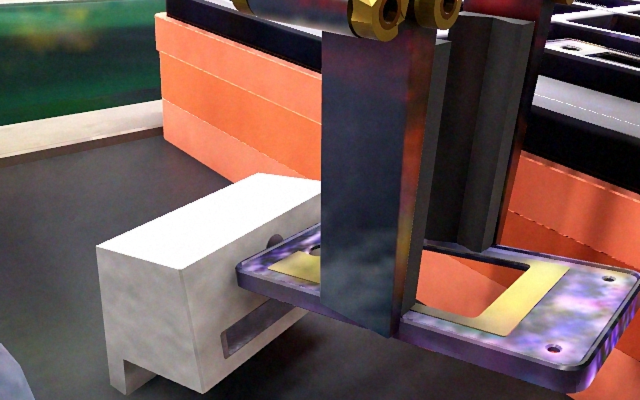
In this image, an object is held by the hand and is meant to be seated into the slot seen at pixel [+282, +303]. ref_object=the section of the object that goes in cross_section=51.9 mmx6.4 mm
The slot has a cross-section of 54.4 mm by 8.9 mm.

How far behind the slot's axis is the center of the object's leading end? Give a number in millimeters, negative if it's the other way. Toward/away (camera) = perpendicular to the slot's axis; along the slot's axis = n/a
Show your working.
Leading end at x=287, y=246, slot at x=282, y=303
Gap along the axis ≈ 1.7 mm
Pushed straight in, it lands at x=283, y=245
Its miss has a component of 13.7 px toward the viewer
Scale that way ≈ 1.78 px/mm
Offset = 13.7 / 1.78 = 7.7 mm
So: -7.7
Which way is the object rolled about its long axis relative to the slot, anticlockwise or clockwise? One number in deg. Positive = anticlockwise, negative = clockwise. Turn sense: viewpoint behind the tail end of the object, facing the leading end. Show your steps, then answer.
Across its leading end, its midline runs from x=286, y=237 to x=288, y=255
Matched to the slot, that would run from x=285, y=237 to x=288, y=255
So it's rolled about 1° clockwise
So: -1
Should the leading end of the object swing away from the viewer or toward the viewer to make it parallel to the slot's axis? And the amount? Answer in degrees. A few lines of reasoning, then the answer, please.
Leading end at x=287, y=246
50 mm back along its center line: x=416, y=278
If it were straight, that would be at x=422, y=276
The difference has a component of 5.5 px toward the viewer
At about 1.51 px/mm, that's 5.5 / 1.51 = 3.6 mm
Its tail end leans asin(3.6 / 50) = 4° that way, so its leading end points away from the viewer
So: Toward, 4 deg
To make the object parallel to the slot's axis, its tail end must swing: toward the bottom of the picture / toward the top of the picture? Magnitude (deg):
Up, 1 deg
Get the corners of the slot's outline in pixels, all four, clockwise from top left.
x=225, y=331, x=326, y=259, x=329, y=280, x=229, y=355
